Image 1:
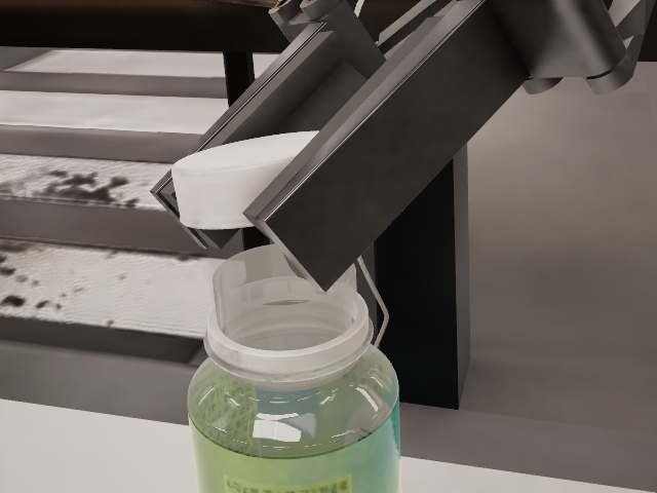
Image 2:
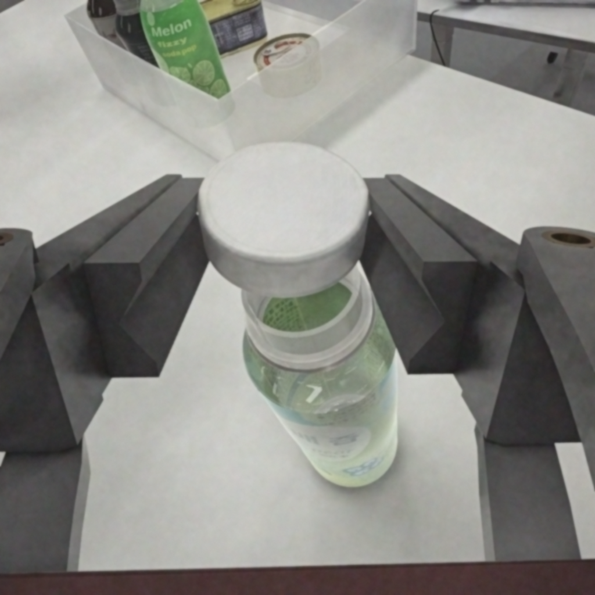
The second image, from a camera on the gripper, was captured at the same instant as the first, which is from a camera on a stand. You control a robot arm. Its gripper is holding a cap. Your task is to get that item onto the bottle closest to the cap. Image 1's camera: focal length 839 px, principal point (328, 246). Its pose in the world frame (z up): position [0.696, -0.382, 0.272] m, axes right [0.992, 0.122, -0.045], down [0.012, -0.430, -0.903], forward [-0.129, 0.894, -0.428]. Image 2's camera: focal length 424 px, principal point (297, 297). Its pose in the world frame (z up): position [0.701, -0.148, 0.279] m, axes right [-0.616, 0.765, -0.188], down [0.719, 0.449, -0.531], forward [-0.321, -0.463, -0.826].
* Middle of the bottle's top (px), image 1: (284, 273)
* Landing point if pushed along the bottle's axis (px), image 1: (274, 277)
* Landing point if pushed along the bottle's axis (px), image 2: (298, 275)
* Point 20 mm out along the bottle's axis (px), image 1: (278, 196)
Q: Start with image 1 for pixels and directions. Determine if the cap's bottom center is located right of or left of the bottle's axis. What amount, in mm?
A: 2.5 mm left
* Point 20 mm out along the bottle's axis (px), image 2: (284, 238)
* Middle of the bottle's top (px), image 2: (299, 283)
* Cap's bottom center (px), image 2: (284, 231)
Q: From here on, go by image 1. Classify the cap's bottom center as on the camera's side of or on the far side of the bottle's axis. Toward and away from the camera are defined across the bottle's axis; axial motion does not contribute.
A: Camera's side
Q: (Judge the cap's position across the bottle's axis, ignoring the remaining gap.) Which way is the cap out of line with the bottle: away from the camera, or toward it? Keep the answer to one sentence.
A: It is out of line toward the camera.
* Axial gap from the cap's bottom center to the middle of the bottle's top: 19.1 mm
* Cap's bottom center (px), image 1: (268, 203)
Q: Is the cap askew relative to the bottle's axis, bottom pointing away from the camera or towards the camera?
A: Towards
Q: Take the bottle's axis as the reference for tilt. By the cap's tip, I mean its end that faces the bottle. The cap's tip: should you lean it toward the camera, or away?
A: away
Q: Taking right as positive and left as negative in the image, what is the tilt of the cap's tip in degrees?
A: 6°
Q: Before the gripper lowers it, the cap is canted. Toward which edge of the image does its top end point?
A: Left
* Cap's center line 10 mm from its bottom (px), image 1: (259, 160)
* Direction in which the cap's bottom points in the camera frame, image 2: [-0.01, 0.55, 0.83]
